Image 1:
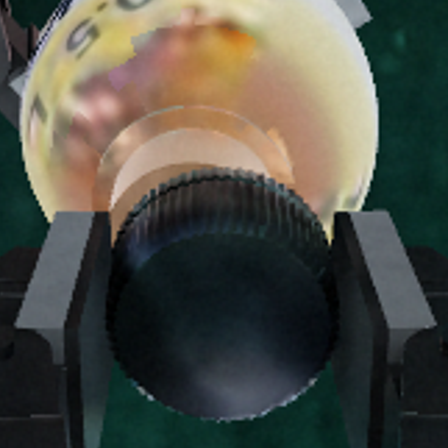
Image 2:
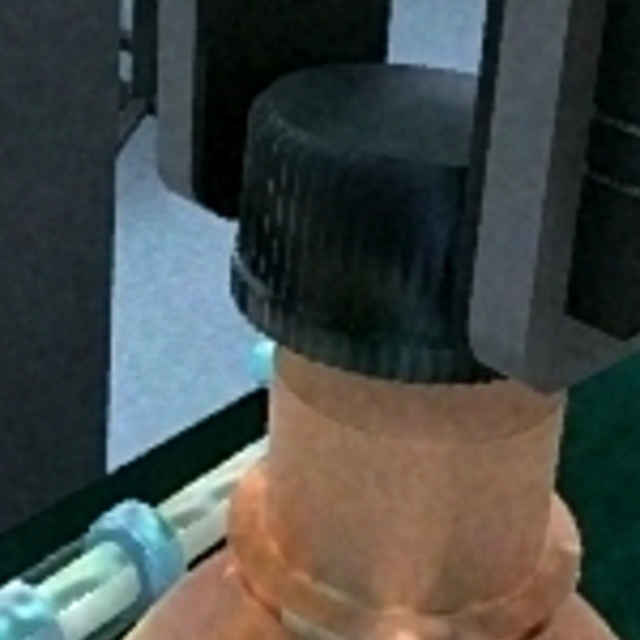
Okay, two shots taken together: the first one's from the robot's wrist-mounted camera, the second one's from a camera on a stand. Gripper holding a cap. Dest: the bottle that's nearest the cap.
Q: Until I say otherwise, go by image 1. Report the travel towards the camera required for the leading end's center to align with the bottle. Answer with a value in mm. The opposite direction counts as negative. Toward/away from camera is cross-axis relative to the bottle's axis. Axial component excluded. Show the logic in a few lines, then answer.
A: Image 1: leading end at (221, 269), bottle at (193, 247)
Image 2: leading end at (404, 297), bottle at (419, 359)
Let g be the gap along the axis, d the offset away from image 1's camera, and s the offset to the right in image 1
s ≈ 3.8 mm
In image 1 it looks 2.8 mm out along the axis: 0.39 g + 0.92 d - 0.03 s = 2.8
In image 2 it looks 4.9 mm out along the axis: 0.87 g + 0.37 d + 0.32 s = 4.9
Solving: g = 3.5 mm, d = 1.7 mm
Answer: +1.7
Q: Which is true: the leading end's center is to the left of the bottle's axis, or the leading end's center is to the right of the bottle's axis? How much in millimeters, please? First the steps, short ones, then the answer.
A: Leading end at (221, 269), bottle at (193, 247)
Gap along the axis ≈ 3.6 mm
Pushed straight on, it lands at (221, 258)
Its miss has a component of 28.0 px to the right
Scale that way ≈ 7.29 px/mm
Offset = 28.0 / 7.29 = 3.8 mm
Answer: right, 3.8 mm
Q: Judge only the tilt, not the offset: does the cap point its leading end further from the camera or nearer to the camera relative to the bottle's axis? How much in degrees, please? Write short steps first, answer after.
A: Leading end at (221, 269)
10 mm back along its center line: (222, 303)
If it were straight, that would be at (222, 300)
The difference has a component of 2.7 px further from the camera
At about 7.03 px/mm, that's 2.7 / 7.03 = 0.4 mm
Its back end leans asin(0.4 / 10) = 2° that way, so its leading end points nearer to the camera
Answer: nearer, 2 deg
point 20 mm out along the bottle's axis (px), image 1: (190, 310)
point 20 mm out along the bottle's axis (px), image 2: (442, 134)
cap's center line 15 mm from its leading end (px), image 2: (424, 131)
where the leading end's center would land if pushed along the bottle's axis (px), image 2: (400, 334)
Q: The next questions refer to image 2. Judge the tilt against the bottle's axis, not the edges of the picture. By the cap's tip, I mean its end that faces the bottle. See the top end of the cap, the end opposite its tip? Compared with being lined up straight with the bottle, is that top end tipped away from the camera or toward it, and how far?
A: Away from the camera, 2 degrees.
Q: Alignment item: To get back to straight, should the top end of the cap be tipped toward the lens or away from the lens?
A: The top end should be tipped 2° toward the lens.
